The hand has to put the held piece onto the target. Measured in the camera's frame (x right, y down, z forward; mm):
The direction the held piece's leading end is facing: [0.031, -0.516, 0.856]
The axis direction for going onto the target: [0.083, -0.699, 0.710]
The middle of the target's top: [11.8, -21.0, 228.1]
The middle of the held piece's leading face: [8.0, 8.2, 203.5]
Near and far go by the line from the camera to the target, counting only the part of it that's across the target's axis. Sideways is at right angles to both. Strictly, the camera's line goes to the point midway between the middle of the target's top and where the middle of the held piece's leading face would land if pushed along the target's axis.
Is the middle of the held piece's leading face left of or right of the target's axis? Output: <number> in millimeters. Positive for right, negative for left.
-0.6

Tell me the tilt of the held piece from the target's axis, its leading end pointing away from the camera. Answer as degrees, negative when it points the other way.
14

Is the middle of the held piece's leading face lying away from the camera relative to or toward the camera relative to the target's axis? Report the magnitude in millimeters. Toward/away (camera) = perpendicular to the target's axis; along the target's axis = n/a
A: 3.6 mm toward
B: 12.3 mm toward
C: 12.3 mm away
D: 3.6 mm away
D

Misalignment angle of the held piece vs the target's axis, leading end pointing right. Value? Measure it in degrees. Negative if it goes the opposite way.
-3
